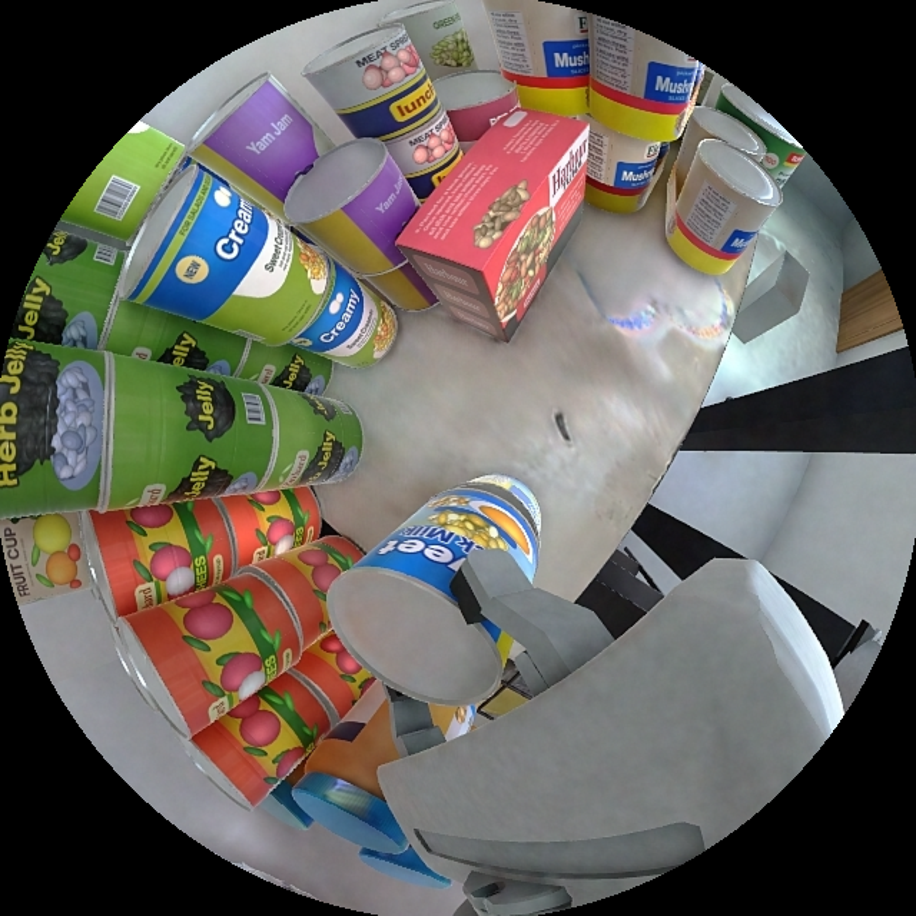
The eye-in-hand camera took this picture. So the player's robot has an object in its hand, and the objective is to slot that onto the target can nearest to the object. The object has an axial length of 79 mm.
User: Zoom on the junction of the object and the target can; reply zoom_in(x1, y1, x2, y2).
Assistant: zoom_in(390, 420, 640, 670)
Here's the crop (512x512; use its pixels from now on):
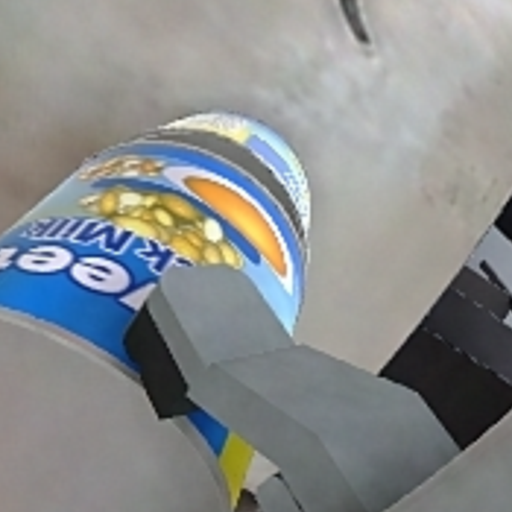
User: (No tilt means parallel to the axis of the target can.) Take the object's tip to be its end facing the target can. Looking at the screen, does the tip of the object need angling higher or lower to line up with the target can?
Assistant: Lower
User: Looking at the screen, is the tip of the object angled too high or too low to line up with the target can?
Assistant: Too high
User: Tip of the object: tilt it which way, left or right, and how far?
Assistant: 6° to the left
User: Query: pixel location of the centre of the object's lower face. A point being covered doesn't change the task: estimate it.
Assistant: (170, 266)
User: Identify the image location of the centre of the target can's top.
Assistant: (179, 254)
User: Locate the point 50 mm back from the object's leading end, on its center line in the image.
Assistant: (94, 381)
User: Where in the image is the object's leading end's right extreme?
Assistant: (306, 282)
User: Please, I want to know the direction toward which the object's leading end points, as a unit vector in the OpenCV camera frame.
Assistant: [0.36, -0.26, 0.89]
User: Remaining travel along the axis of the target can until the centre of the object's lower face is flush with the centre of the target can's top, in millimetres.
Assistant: 12 mm
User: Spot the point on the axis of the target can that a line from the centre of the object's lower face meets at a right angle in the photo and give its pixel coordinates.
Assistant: (170, 266)
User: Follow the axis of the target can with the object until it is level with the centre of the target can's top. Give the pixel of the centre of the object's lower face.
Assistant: (179, 254)
